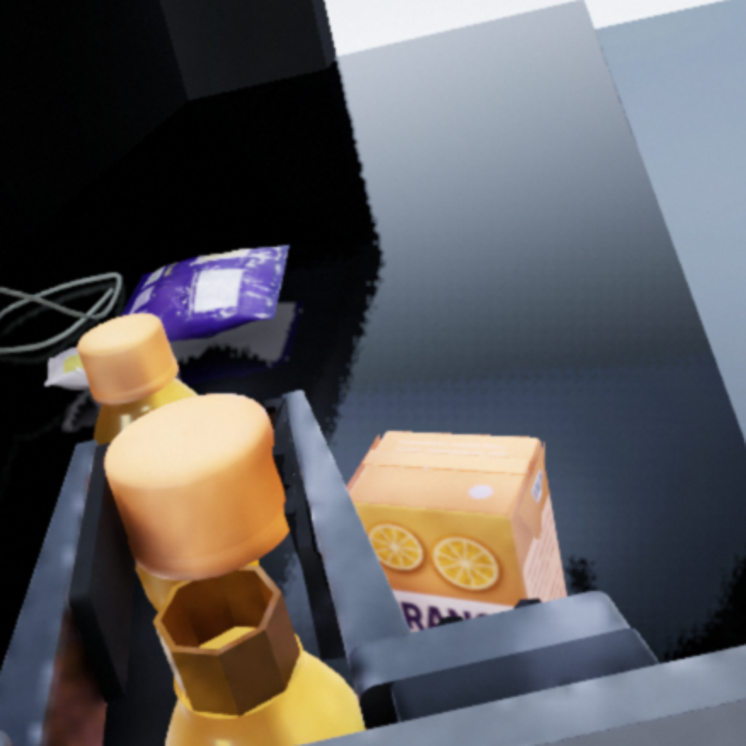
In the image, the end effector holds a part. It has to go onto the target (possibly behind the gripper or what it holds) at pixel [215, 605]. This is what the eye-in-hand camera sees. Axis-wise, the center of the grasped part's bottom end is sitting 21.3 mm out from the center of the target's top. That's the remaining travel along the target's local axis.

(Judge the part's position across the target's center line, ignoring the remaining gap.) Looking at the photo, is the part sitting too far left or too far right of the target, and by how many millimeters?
Too far right, 5 mm
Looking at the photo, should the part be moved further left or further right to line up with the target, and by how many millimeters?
Further left, 5 mm
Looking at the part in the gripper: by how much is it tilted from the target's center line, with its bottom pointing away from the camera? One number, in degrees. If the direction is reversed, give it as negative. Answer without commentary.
-1
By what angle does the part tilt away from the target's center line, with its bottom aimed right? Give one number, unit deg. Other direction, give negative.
0
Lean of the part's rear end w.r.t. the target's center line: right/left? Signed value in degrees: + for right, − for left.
0
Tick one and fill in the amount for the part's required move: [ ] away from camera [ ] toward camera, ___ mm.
Away from camera, 5 mm
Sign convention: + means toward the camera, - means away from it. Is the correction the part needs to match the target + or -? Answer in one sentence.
The correction is -.
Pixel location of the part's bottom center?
(213, 523)
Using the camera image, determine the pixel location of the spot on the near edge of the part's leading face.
(231, 572)
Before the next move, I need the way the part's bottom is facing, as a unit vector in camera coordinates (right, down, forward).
[0.27, 0.90, 0.35]
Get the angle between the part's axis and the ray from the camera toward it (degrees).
57
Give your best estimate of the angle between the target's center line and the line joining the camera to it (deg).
52
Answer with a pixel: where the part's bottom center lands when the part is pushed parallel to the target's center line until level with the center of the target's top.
(244, 614)
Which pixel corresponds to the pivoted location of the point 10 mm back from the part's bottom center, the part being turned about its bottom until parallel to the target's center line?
(198, 478)
